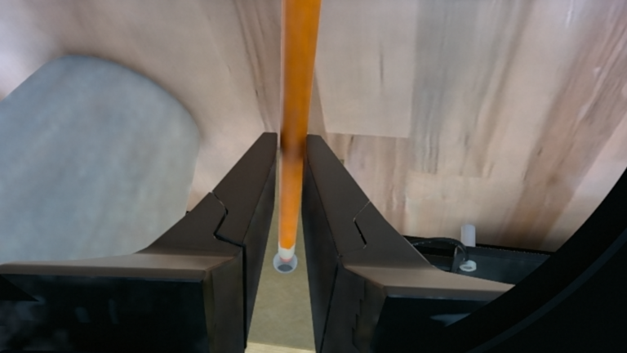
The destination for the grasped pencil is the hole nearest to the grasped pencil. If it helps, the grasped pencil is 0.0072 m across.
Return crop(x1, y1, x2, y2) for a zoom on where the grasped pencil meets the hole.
crop(230, 200, 330, 300)
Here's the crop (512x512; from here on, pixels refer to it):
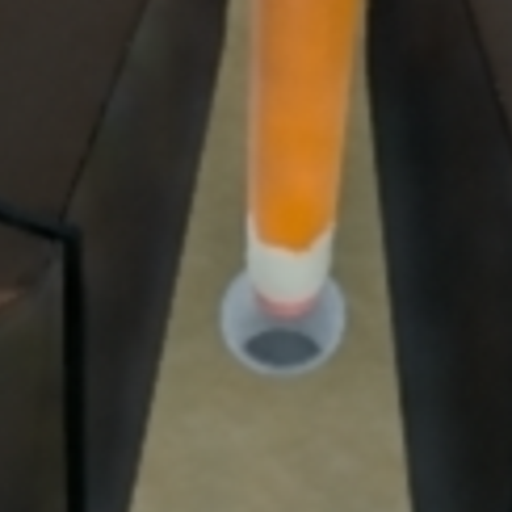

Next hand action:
Tilt the grasped pencil's rear end 4 deg further from the camera, pivoting on its leading end. Shift the grasped pencil 2 mm further from the camera. Then guide it straight in.

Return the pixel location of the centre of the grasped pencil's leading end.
(286, 285)

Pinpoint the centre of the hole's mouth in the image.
(283, 315)

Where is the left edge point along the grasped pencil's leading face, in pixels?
(252, 284)

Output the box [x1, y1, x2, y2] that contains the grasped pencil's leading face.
[252, 252, 321, 319]

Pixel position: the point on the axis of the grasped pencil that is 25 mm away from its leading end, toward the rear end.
(292, 188)

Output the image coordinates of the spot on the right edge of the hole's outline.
(338, 317)

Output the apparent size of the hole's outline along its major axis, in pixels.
111

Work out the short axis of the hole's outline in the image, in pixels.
104

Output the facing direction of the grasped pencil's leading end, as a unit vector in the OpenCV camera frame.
[-0.07, 0.47, 0.88]

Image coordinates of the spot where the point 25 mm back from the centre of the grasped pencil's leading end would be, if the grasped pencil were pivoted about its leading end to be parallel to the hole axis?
(292, 165)

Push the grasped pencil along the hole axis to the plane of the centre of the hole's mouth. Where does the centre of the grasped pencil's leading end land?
(284, 332)
